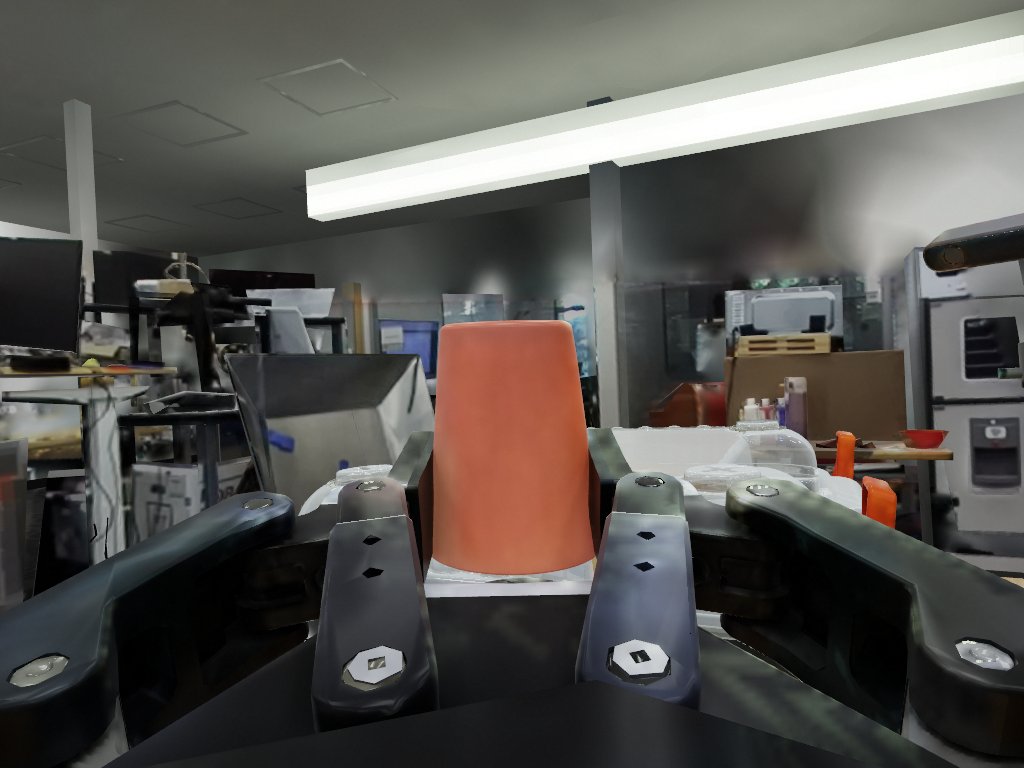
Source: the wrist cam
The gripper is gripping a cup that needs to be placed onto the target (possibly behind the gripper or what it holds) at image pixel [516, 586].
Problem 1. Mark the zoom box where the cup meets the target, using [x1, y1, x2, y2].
[270, 170, 760, 660]
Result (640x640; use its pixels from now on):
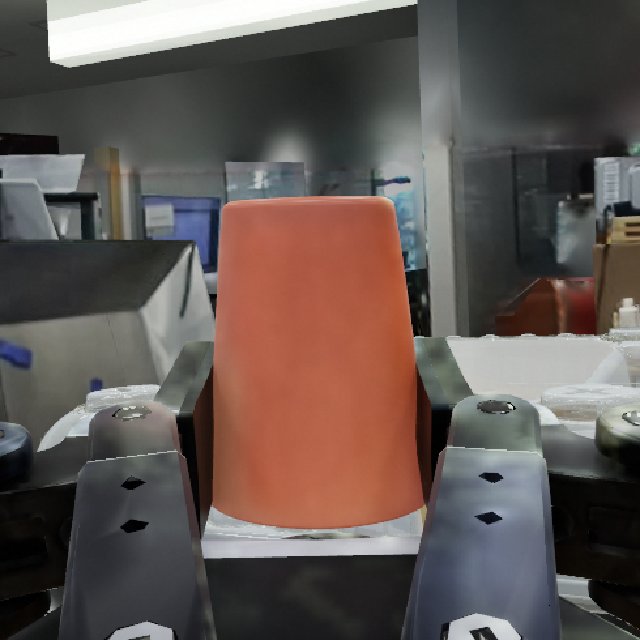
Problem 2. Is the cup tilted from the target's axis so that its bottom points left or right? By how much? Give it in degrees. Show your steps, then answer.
Bottom at (319, 492)
50 mm back along its center line: (308, 212)
If it were straight, that would be at (307, 213)
The difference has a component of 1.2 px right
At about 5.65 px/mm, that's 1.2 / 5.65 = 0.2 mm
Its top leans asin(0.2 / 50) = 0° that way
=> 0°
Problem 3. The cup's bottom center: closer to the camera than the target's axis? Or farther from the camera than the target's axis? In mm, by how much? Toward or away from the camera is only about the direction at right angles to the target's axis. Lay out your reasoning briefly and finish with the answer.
Bottom at (319, 492), target at (322, 544)
Gap along the axis ≈ 10.2 mm
Pushed straight on, it lands at (321, 548)
Its miss has a component of 4.3 px closer to the camera
Scale that way ≈ 1.82 px/mm
Offset = 4.3 / 1.82 = 2.4 mm
=> Closer, 2.4 mm
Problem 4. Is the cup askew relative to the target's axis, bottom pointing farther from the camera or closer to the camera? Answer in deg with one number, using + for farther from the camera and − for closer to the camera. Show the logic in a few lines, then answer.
If it were straight, the cup would be seen about 75° from end-on
It's seen about 72° from end-on
Its top leans 75 - 72 = 3° closer to the camera, so its bottom points farther from the camera
=> +3
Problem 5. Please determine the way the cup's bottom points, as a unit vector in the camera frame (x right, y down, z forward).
[0.04, 1.00, 0.07]
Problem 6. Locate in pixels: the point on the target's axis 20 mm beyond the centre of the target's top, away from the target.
(317, 435)
